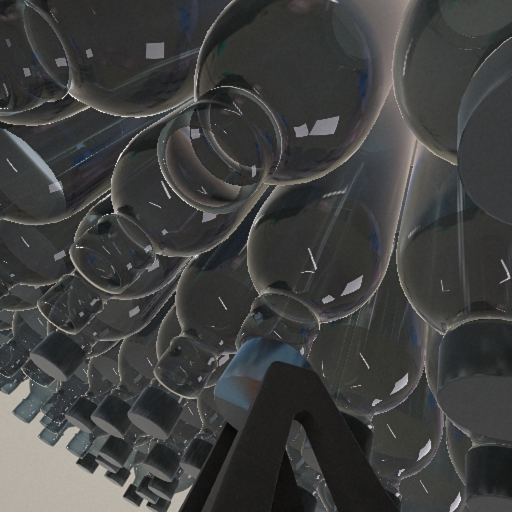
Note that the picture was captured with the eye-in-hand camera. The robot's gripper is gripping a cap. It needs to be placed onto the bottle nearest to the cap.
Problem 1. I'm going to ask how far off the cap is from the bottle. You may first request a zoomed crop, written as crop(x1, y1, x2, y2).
crop(190, 280, 350, 440)
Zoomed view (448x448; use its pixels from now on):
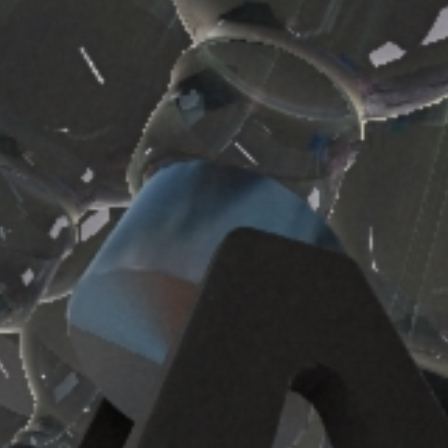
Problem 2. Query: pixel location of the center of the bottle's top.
(217, 212)
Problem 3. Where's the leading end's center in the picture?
(240, 255)
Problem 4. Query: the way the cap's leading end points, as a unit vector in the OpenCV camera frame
[0.41, -0.47, 0.78]
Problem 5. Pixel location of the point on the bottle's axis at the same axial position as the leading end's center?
(205, 239)
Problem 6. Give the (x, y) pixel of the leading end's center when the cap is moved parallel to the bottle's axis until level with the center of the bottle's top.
(251, 228)
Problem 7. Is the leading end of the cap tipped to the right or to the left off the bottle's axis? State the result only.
right
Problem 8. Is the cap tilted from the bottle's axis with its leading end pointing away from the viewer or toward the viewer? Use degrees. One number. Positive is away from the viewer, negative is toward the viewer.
9.7
